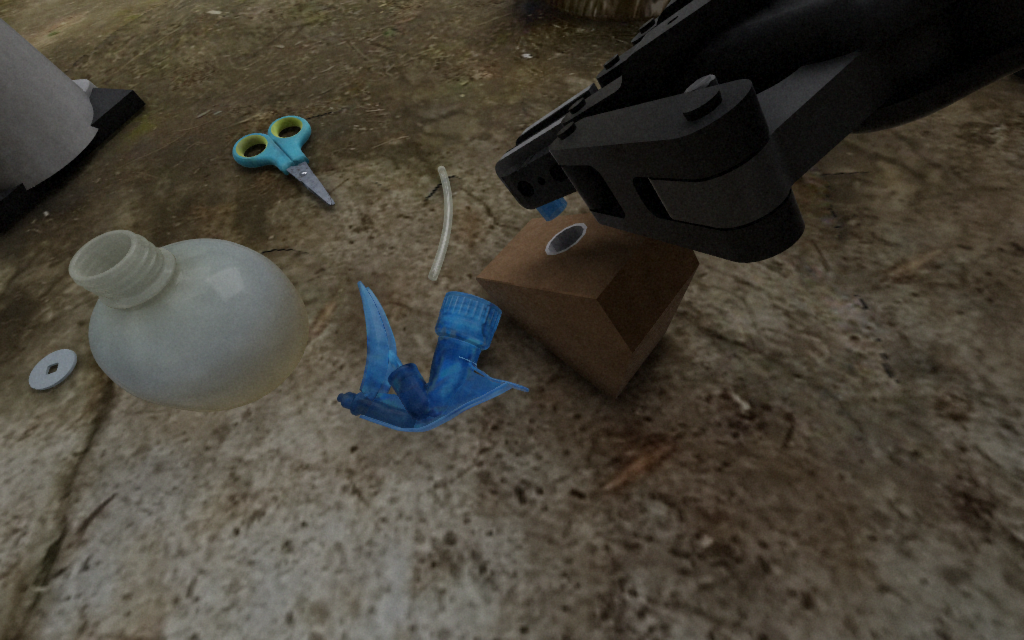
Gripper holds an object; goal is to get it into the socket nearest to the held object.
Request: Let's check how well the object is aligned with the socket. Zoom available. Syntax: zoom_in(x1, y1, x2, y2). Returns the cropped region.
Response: zoom_in(520, 180, 620, 280)
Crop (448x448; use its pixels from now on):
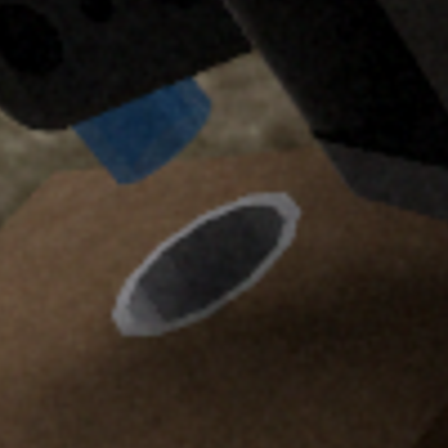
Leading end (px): (165,144)
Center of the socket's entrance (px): (204,263)
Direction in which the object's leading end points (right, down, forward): [0.66, 0.65, 0.38]
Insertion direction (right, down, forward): [0.57, 0.67, 0.48]
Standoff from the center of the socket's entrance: 12.0 mm
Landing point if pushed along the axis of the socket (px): (229,244)
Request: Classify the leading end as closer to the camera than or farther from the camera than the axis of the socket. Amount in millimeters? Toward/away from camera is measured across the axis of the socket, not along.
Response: Farther, 0.4 mm
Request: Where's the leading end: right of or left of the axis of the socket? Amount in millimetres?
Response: Right, 3.0 mm
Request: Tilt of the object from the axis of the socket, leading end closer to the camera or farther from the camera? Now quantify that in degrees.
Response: Closer, 5°
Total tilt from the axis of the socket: 8°
